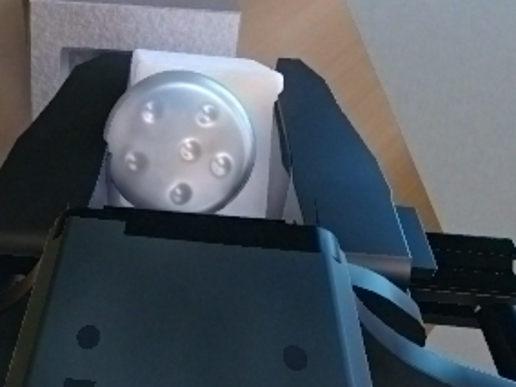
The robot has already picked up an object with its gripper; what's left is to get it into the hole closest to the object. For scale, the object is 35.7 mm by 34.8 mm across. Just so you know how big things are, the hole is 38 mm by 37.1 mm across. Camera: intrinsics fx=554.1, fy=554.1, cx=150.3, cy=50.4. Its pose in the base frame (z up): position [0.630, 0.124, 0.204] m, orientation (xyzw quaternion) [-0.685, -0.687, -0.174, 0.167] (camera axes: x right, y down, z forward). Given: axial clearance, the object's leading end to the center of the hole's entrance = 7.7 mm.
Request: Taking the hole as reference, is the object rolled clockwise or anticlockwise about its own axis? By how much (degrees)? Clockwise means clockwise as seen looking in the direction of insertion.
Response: Clockwise, 2°
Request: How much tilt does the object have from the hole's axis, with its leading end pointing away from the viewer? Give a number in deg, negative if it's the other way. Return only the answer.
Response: 18
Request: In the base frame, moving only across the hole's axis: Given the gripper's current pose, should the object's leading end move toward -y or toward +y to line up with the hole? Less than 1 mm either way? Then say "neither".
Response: -y
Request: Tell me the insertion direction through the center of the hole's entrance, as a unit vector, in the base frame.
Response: [-0.30, 0.49, -0.82]
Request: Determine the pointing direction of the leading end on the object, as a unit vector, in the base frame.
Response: [0.01, 0.49, -0.87]
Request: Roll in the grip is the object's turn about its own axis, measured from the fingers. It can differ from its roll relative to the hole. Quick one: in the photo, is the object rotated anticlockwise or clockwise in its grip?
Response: It's rotated clockwise in its grip.
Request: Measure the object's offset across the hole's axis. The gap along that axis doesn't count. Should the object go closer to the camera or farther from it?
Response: Farther
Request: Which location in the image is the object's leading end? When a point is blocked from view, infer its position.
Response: (186, 114)
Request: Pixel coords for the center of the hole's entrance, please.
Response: (119, 108)
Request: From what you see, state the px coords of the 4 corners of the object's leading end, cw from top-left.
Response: (130, 48), (254, 59), (243, 180), (119, 168)
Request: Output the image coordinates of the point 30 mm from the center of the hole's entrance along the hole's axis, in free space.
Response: (107, 156)
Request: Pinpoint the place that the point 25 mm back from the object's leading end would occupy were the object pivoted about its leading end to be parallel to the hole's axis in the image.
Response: (187, 156)
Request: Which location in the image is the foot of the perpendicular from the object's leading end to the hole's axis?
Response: (116, 118)
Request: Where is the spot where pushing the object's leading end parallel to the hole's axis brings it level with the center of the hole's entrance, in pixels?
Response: (186, 103)
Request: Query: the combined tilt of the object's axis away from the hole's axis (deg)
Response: 18°
